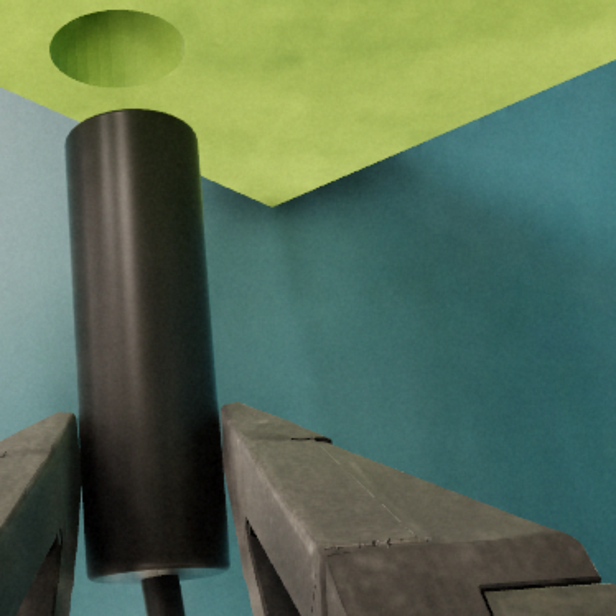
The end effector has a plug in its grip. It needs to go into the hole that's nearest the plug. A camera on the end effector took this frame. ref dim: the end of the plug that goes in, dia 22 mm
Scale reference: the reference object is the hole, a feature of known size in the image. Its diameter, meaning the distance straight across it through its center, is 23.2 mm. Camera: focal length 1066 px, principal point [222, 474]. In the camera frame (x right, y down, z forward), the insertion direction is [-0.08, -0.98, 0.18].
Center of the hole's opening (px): [117, 51]
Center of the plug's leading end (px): [131, 141]
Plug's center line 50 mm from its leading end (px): [151, 435]
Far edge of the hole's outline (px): [120, 87]
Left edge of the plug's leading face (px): [64, 144]
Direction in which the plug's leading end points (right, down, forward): [-0.08, -0.98, 0.19]
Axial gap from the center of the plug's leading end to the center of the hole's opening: 18 mm
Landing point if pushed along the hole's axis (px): [124, 39]
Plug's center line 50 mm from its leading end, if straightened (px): [151, 436]
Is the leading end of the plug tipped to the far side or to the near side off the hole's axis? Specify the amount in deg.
0 deg
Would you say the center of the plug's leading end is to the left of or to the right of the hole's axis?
Right
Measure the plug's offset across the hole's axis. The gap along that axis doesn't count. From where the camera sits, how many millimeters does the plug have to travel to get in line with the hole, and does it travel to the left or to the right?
1 mm, to the left
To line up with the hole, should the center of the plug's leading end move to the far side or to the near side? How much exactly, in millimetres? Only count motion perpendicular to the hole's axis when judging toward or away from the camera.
Far side, 3 mm
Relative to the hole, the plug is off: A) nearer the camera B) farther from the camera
A
